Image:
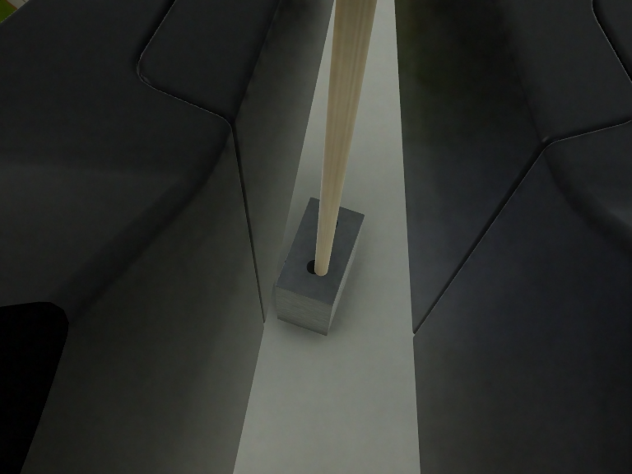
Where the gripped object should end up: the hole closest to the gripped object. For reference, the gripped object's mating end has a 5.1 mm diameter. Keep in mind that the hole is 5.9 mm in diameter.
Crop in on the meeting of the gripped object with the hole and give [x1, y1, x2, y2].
[270, 220, 370, 320]
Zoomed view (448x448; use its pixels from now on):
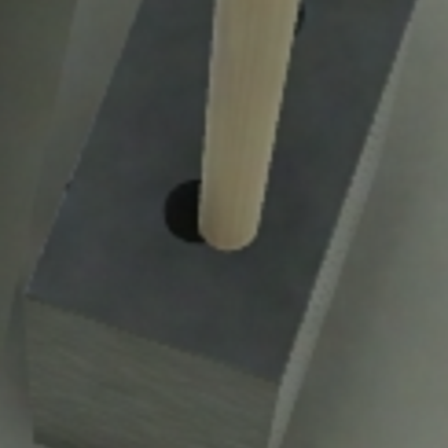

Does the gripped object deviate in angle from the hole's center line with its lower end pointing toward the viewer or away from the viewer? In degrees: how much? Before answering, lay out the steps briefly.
If it were straight, the gripped object would be seen about 20° from end-on
It's seen about 15° from end-on
Its back end leans 20 - 15 = 5° toward the viewer, so its lower end points away from the viewer
Final answer: away, 5°

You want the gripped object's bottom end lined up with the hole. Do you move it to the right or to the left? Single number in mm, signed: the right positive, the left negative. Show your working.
Lower end at x=228, y=223, hole at x=197, y=211
Gap along the axis ≈ 9.1 mm
Pushed straight in, it lands at x=223, y=260
Its miss has a component of 31.4 px to the right
Scale that way ≈ 11.56 px/mm
Offset = 31.4 / 11.56 = 2.7 mm
Final answer: -2.7

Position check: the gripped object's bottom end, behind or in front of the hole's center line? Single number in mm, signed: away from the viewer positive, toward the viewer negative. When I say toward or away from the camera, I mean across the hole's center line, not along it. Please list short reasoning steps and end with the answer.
Lower end at x=228, y=223, hole at x=197, y=211
Gap along the axis ≈ 9.1 mm
Pushed straight in, it lands at x=223, y=260
Its miss has a component of 45.5 px toward the viewer
Scale that way ≈ 10.86 px/mm
Offset = 45.5 / 10.86 = 4.2 mm
Final answer: -4.2
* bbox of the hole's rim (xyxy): [163, 179, 231, 243]
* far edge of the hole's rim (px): x=200, y=180
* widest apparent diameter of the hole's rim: 68 px
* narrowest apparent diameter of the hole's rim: 64 px
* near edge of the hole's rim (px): x=193, y=243
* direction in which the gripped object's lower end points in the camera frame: [-0.03, 0.30, 0.95]
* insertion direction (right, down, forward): [-0.03, 0.39, 0.92]
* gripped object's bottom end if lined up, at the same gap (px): x=200, y=173
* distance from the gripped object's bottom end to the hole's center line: 5.0 mm
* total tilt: 6°
